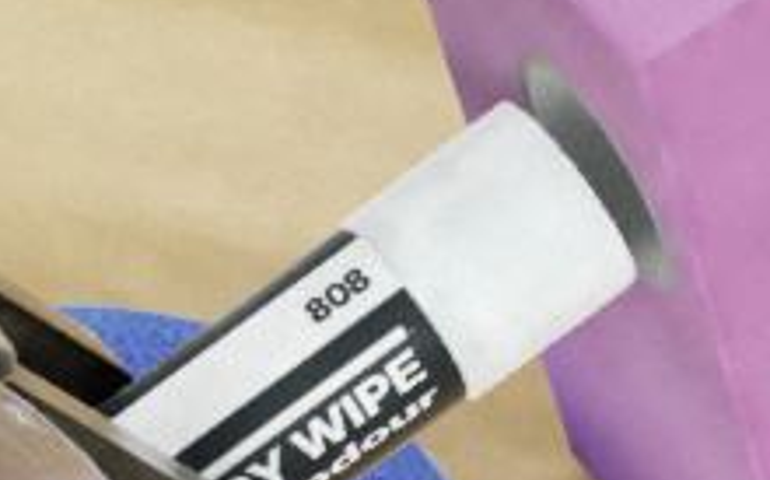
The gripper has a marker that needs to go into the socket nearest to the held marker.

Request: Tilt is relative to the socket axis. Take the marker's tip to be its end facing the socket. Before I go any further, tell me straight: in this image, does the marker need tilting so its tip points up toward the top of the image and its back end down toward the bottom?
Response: No

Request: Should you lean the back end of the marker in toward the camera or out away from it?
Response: toward
